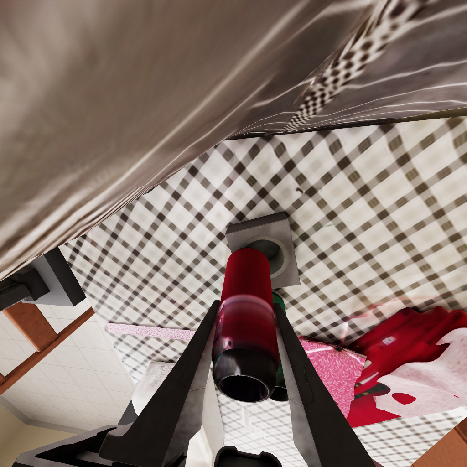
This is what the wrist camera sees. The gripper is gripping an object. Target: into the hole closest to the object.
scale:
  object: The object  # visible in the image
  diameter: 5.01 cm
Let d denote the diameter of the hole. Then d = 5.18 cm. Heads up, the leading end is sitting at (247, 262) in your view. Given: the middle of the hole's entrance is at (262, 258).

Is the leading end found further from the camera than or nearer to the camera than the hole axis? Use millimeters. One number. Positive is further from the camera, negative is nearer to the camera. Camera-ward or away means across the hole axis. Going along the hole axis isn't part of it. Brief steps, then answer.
Leading end at (247, 262), hole at (262, 258)
Gap along the axis ≈ 4.0 mm
Pushed straight in, it lands at (247, 261)
Its miss has a component of 2.2 px further from the camera
Scale that way ≈ 0.69 px/mm
Offset = 2.2 / 0.69 = 3.2 mm
=> 3.2

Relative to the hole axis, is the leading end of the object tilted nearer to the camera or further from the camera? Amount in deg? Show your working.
Leading end at (247, 262)
50 mm back along its center line: (246, 293)
If it were straight, that would be at (246, 292)
The difference has a component of 0.5 px further from the camera
At about 0.85 px/mm, that's 0.5 / 0.85 = 0.6 mm
Its rear end leans asin(0.6 / 50) = 1° that way, so its leading end points nearer to the camera
=> Nearer, 1 deg

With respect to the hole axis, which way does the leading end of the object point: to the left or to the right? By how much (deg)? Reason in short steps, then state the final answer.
Leading end at (247, 262)
50 mm back along its center line: (246, 293)
If it were straight, that would be at (246, 292)
The difference has a component of 0.1 px to the right
At about 1.09 px/mm, that's 0.1 / 1.09 = 0.1 mm
Its rear end leans asin(0.1 / 50) = 0° that way
=> 0 deg
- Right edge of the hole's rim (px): (284, 258)
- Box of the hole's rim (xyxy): [241, 239, 284, 275]
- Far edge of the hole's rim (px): (263, 275)
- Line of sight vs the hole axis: 31 deg
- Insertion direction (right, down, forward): [0.12, -0.36, 0.92]
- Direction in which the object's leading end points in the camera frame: [0.11, -0.37, 0.92]
